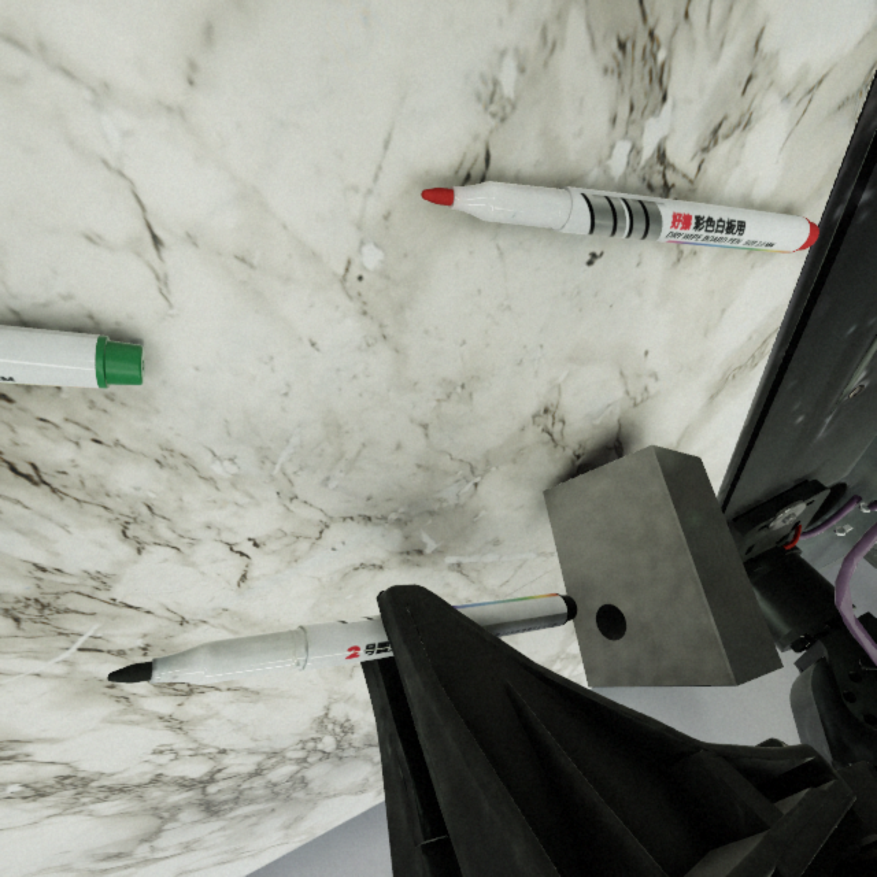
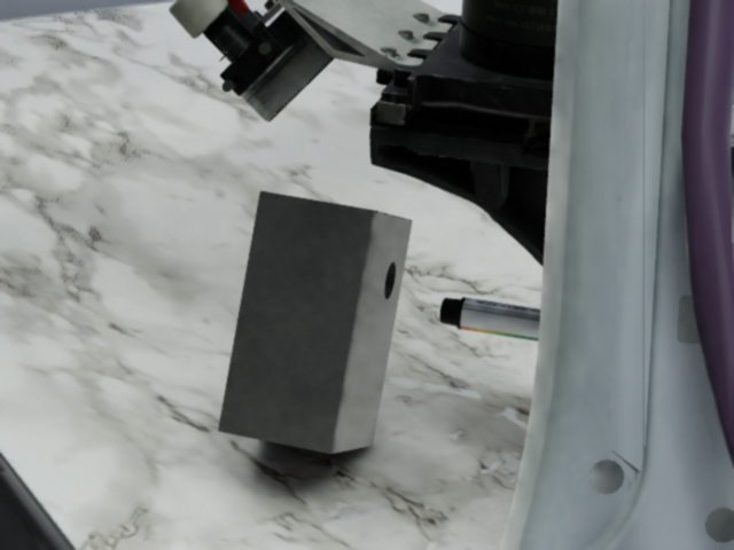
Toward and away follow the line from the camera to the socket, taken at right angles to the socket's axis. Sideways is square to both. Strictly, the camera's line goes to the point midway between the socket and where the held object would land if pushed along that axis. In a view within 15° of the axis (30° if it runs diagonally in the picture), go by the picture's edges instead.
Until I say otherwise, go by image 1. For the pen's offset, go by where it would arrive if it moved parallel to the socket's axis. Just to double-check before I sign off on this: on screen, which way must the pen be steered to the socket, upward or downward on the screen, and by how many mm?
Downward, 7 mm
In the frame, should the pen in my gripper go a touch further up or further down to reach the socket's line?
down
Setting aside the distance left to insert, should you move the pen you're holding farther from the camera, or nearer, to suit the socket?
Nearer
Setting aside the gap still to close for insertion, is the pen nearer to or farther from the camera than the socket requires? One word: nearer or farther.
farther
